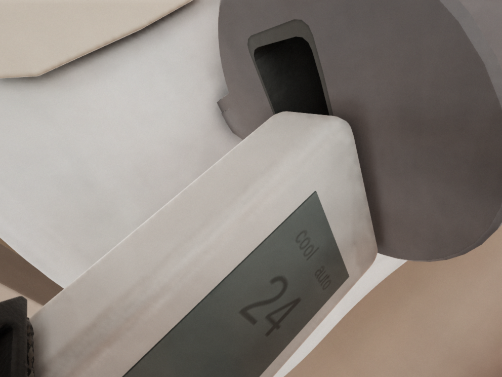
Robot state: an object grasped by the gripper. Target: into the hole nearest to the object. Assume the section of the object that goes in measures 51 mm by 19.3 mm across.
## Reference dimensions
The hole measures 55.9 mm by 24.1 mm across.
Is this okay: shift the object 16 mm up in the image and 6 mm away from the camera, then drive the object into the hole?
No. Tilt the object's tail end 4 deg up in the image, pivoting on its leading end. Then make that move, and guide it straight in.
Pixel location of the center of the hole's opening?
(306, 140)
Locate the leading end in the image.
(340, 187)
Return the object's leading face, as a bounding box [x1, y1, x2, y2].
[288, 108, 382, 252]
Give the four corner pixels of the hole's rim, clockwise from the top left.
(250, 49), (309, 32), (354, 219), (305, 192)
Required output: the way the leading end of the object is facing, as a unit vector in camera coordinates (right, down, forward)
[0.73, -0.65, 0.19]
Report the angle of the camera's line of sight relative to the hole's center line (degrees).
61 deg
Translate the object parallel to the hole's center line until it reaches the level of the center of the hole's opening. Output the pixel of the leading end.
(352, 177)
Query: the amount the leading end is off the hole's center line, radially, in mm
17 mm
